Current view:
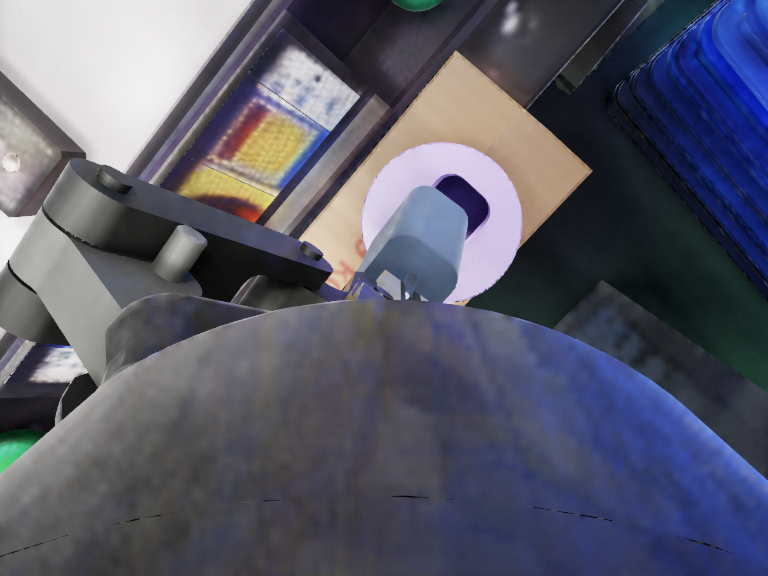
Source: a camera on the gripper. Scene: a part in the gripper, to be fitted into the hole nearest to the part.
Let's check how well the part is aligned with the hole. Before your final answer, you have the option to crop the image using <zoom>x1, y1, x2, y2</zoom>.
<zoom>240, 130, 500, 390</zoom>
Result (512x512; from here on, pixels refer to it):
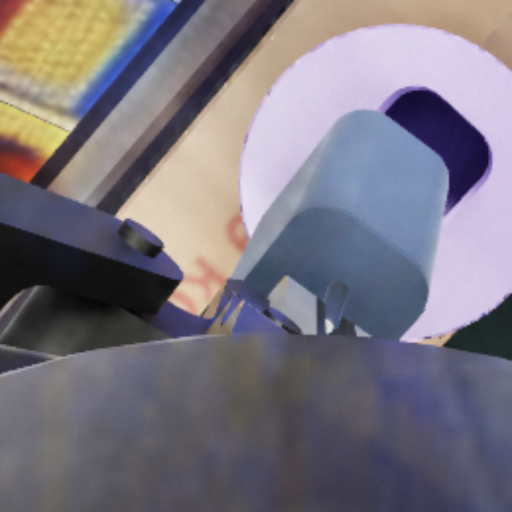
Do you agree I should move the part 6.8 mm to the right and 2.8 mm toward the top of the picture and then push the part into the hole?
No. Swing the part's back end 3 degrees to the right and 18 degrees toward the top of the picture, pivoting on its leading end. Twist it 4 degrees clockwise, as seen from its back end. Then make that move, and push it straight in.
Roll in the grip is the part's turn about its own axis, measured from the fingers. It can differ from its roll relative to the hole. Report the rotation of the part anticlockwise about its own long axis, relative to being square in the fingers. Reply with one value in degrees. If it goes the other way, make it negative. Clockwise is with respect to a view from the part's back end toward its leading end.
0
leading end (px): [351, 206]
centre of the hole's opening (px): [394, 186]
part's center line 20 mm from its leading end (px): [335, 250]
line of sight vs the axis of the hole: 4 degrees
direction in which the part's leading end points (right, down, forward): [0.18, -0.45, 0.88]
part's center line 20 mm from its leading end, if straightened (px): [341, 214]
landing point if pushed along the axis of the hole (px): [359, 200]
